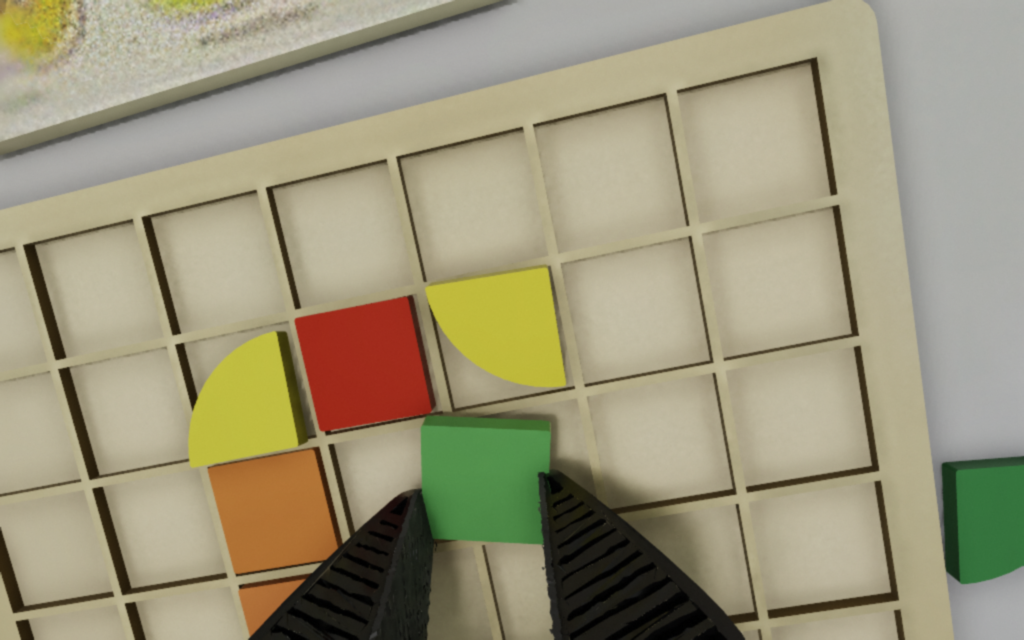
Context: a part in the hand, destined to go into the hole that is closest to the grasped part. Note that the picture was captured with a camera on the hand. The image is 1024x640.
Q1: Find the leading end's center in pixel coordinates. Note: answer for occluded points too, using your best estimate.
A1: [486, 474]

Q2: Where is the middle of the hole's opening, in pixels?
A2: [527, 468]

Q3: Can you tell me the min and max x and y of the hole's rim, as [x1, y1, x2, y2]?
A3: [453, 397, 601, 537]

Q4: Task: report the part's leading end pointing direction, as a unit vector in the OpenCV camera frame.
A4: [0.06, -0.26, 0.96]

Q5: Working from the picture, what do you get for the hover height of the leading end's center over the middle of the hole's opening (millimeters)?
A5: 6

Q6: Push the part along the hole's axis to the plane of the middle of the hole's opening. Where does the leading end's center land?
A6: [490, 464]

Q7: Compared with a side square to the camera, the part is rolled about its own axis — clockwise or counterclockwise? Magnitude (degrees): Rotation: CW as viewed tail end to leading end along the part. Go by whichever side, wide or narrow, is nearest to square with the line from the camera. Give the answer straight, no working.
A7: 9.0° counterclockwise

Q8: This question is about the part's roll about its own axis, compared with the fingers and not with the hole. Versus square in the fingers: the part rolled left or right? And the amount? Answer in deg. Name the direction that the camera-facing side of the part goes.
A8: 12.0° right

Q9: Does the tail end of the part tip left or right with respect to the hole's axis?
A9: Right

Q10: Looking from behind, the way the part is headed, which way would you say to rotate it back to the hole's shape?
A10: Counterclockwise.

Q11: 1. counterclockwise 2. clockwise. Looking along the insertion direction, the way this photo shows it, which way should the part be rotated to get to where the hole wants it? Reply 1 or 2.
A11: 1

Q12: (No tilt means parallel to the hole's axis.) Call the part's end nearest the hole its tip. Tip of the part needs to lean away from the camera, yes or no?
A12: Yes

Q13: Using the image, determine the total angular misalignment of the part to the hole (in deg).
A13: 8.8
